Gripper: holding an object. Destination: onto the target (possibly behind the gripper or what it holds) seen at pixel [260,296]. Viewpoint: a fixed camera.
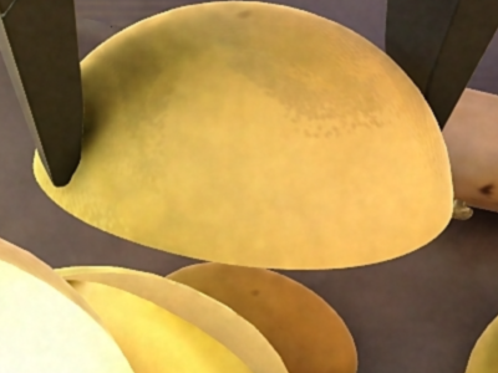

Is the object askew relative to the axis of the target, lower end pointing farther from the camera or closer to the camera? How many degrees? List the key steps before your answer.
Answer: If it were straight, the object would be seen about 47° from end-on
It's seen about 63° from end-on
Its back end leans 63 - 47 = 16° farther from the camera, so its lower end points closer to the camera
So: Closer, 16°
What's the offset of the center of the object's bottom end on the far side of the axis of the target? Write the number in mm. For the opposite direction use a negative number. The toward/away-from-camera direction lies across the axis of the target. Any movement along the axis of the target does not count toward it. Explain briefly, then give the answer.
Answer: Lower end at [242, 181], target at [260, 296]
Gap along the axis ≈ 30.6 mm
Pushed straight on, it lands at [212, 302]
Its miss has a component of 18.4 px closer to the camera
Scale that way ≈ 4.04 px/mm
Offset = 18.4 / 4.04 = 4.6 mm
So: -4.6
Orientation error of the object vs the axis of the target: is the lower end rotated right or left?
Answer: Right
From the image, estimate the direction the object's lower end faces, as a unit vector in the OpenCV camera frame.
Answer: [-0.07, 0.88, 0.47]
